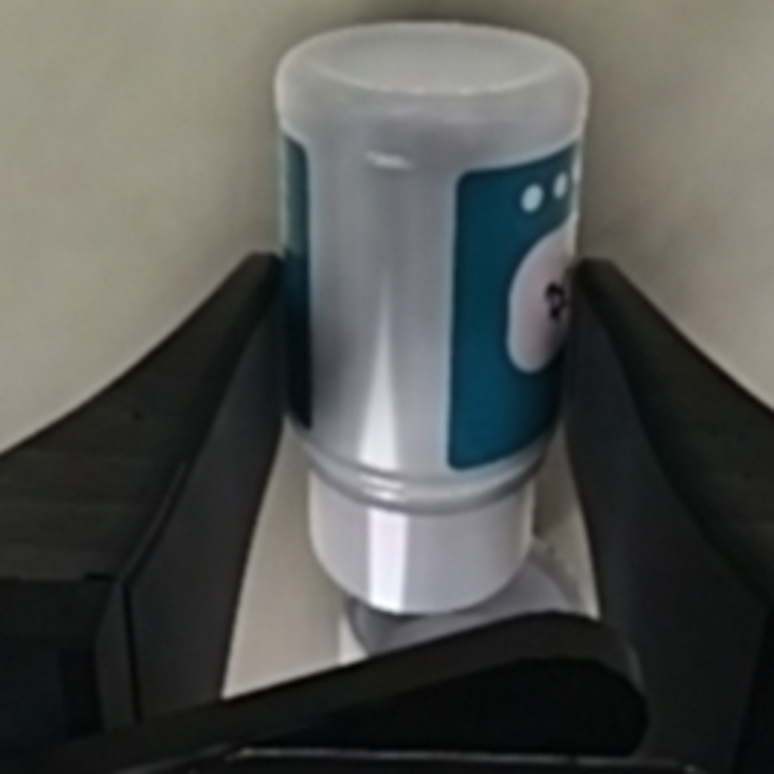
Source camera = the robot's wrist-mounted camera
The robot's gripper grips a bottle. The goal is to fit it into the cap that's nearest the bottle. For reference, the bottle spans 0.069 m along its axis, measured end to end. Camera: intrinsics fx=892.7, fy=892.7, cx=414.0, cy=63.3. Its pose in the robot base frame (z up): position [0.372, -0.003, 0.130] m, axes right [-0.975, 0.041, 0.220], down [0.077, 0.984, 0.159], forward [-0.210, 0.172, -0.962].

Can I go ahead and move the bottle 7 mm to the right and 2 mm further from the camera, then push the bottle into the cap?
No. Swing the bottle's tail end 7° further from the camera, pivoting on its leading end. Then make that move, and guide it straight in.

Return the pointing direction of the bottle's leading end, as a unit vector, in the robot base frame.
[0.03, 0.99, -0.11]

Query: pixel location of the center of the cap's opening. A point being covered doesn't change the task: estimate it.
(464, 595)

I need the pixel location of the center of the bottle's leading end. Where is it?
(420, 518)

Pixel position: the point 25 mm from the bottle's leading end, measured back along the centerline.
(424, 366)

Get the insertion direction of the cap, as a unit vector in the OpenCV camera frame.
[-0.02, 0.99, 0.16]

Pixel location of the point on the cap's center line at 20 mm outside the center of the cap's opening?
(469, 470)

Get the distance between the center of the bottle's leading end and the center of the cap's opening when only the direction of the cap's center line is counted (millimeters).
13 mm

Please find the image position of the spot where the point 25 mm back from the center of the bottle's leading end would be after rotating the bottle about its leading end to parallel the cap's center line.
(424, 354)

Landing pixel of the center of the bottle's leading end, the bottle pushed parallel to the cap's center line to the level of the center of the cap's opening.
(418, 602)

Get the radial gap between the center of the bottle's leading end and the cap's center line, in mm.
7 mm
